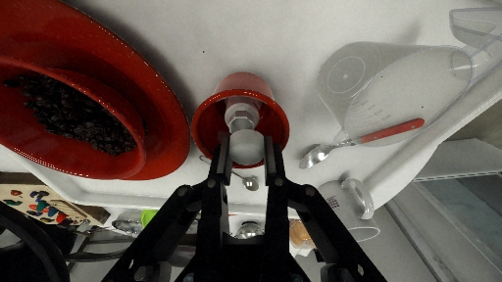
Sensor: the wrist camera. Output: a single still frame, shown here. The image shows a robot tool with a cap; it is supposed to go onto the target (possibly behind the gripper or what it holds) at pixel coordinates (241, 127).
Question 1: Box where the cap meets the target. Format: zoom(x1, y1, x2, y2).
zoom(190, 90, 290, 190)
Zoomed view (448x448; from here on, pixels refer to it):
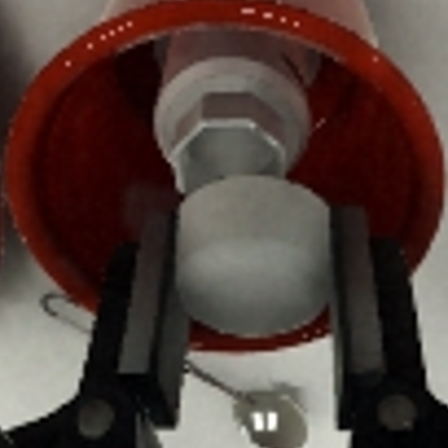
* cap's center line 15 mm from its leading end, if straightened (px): (253, 284)
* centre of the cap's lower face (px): (254, 231)
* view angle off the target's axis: 35°
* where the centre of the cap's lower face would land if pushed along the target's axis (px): (255, 176)
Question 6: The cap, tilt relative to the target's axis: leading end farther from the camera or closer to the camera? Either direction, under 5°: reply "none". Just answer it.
closer
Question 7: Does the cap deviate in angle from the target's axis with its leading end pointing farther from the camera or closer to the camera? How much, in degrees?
closer, 11°
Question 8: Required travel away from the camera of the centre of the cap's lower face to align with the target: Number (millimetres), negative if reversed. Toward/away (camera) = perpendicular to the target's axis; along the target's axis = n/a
-1.6
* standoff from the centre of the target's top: 19.2 mm
